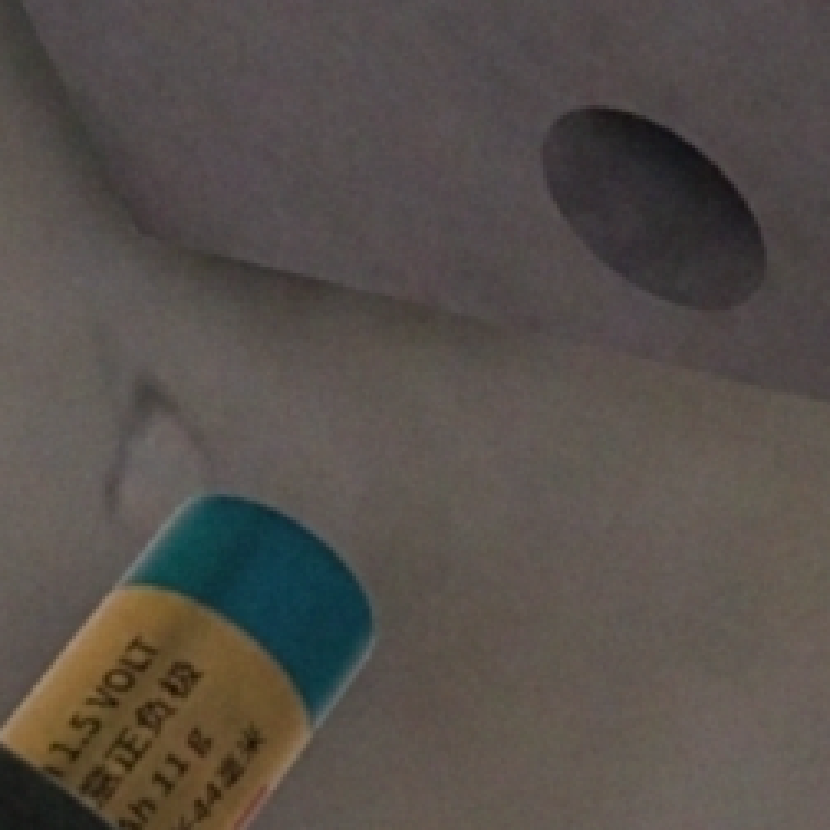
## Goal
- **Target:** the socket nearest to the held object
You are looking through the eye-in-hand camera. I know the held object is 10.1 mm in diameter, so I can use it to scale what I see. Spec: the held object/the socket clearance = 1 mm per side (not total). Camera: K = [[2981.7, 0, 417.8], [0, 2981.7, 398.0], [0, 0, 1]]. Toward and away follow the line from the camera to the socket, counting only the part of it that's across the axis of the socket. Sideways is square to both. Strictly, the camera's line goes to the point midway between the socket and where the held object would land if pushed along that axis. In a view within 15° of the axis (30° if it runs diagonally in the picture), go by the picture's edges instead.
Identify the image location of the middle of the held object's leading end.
(284, 567)
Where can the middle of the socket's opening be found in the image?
(652, 210)
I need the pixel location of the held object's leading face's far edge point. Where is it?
(248, 612)
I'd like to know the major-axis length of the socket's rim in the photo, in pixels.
266 px
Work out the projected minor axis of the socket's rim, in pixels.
148 px
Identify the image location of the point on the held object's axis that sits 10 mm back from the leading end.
(153, 741)
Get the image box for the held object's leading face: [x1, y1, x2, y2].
[183, 480, 387, 652]
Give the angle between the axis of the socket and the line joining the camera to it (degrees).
56°
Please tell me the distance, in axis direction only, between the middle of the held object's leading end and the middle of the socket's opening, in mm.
25.0 mm
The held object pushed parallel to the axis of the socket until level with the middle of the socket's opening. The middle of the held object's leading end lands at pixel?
(605, 188)
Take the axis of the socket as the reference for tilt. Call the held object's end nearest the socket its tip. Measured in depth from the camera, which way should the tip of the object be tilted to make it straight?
Toward the camera
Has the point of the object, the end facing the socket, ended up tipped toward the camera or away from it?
Away from it
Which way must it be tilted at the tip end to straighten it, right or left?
right
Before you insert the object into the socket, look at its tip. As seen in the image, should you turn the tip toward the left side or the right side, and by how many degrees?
The right side, 3 degrees
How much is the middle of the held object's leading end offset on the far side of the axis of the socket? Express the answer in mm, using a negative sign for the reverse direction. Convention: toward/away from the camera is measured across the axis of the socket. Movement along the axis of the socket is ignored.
1.1
